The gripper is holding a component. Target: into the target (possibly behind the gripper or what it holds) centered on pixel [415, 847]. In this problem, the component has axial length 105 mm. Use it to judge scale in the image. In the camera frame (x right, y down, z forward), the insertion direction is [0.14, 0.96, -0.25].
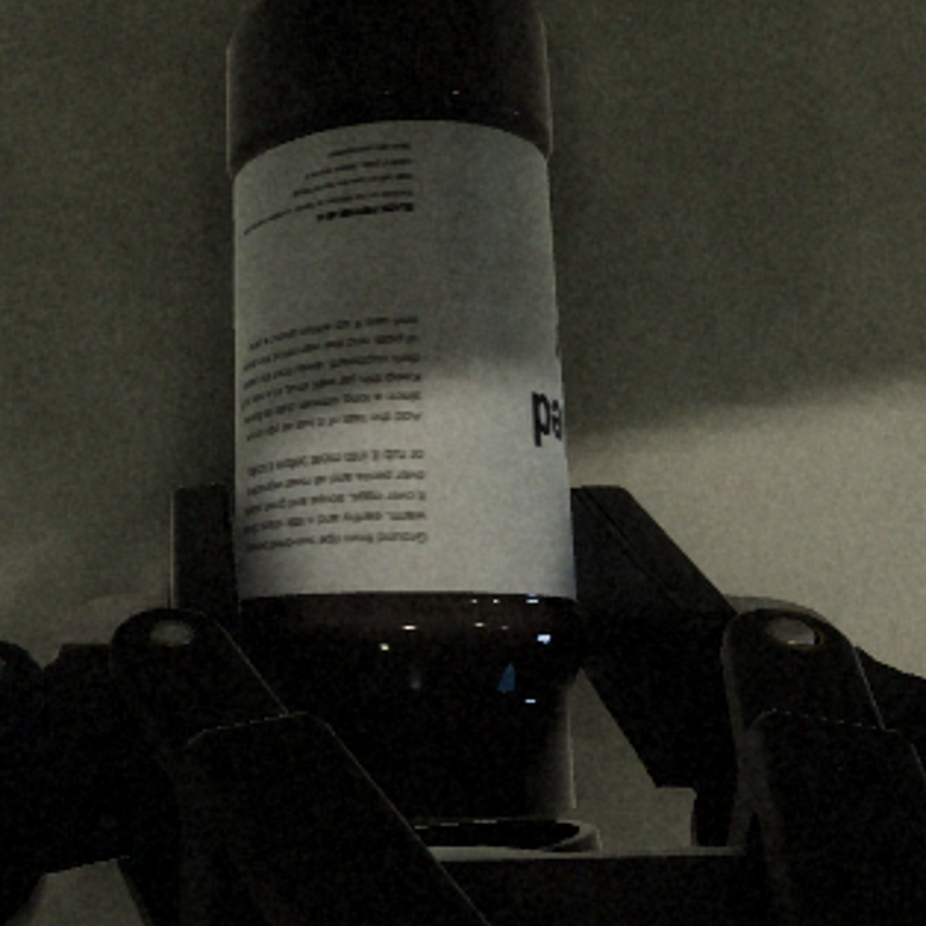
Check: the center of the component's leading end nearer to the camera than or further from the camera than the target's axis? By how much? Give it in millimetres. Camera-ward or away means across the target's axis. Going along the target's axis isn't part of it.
Hard to tell from this view: somewhere between 13.0 mm nearer and 0.0 mm. A closer look or another angle would help.
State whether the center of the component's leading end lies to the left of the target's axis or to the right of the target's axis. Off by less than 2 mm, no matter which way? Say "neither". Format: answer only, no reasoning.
neither
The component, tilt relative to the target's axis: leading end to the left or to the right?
left
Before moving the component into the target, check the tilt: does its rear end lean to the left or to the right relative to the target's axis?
right
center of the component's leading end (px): (409, 801)
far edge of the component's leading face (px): (407, 788)
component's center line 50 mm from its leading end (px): (395, 409)
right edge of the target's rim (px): (580, 826)
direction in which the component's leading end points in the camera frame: [-0.01, 0.97, -0.23]
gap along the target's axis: 5.7 mm
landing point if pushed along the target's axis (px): (418, 849)
